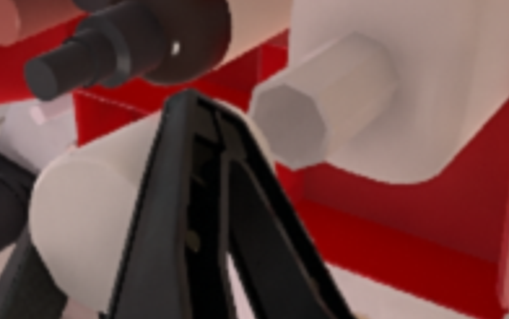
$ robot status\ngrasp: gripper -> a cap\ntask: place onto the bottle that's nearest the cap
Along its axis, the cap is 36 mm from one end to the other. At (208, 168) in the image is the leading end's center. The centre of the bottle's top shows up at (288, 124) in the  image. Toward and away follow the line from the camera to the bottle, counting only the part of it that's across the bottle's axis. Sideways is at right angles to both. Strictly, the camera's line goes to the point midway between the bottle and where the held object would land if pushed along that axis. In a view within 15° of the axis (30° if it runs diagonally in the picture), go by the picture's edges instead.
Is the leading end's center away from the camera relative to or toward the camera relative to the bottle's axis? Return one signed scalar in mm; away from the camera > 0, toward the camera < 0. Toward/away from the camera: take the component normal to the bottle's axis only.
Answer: -1.8
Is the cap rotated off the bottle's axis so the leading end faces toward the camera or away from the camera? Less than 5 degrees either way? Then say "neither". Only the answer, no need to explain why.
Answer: Away
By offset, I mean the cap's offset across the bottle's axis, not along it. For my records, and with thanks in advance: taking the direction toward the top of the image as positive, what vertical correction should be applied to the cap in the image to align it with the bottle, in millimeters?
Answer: -2.0 mm
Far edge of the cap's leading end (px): (161, 202)
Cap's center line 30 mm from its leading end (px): (117, 224)
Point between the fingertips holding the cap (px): (137, 157)
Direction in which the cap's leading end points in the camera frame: [0.45, -0.30, 0.84]
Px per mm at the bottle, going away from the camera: 3.8
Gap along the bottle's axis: 28.1 mm
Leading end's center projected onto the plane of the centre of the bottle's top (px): (288, 112)
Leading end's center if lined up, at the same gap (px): (209, 181)
